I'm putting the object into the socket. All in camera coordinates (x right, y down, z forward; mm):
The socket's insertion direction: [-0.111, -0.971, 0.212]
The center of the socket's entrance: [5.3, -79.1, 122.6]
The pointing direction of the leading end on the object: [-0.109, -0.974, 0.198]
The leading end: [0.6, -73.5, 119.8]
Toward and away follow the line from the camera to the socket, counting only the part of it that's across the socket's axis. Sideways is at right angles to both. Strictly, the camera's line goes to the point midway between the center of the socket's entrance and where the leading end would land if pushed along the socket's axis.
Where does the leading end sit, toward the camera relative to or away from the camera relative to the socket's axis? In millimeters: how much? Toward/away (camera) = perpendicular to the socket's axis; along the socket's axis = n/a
Toward, 2 mm

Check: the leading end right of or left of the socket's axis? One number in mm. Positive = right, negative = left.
-5

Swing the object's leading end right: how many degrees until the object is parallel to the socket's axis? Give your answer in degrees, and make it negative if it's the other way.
0

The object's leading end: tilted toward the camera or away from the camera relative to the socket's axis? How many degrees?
Toward, 1°
